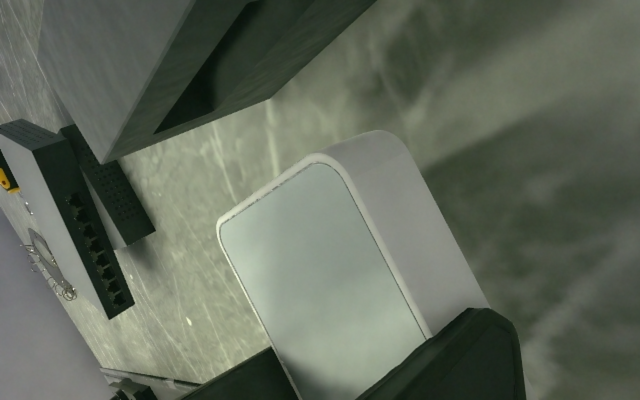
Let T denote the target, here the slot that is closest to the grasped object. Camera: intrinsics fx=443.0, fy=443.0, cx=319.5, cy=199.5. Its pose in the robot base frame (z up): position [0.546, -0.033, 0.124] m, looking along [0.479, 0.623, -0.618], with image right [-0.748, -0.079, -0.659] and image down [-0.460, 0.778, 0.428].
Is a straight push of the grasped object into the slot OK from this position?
Not yet. Swing the grasped object's back end 3 degrees to the right and 5 degrees away from the viewer, pivoting on its leading end. Then guide it straight in.
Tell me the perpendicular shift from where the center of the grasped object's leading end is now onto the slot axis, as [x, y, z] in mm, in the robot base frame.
[0.3, 0.3, 0.0]
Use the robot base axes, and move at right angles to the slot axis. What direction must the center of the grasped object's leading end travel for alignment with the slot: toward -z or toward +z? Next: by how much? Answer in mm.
0.0 mm
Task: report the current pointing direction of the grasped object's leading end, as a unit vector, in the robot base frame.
[0.76, -0.65, -0.09]
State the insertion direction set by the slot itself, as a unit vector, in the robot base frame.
[0.73, -0.68, 0.00]
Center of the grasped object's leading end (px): (286, 177)
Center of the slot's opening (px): (225, 72)
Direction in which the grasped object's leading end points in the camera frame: [-0.46, -0.89, 0.01]
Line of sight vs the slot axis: 75 degrees
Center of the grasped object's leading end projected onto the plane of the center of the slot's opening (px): (226, 72)
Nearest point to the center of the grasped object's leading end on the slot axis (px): (286, 177)
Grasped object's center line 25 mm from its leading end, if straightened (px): (330, 253)
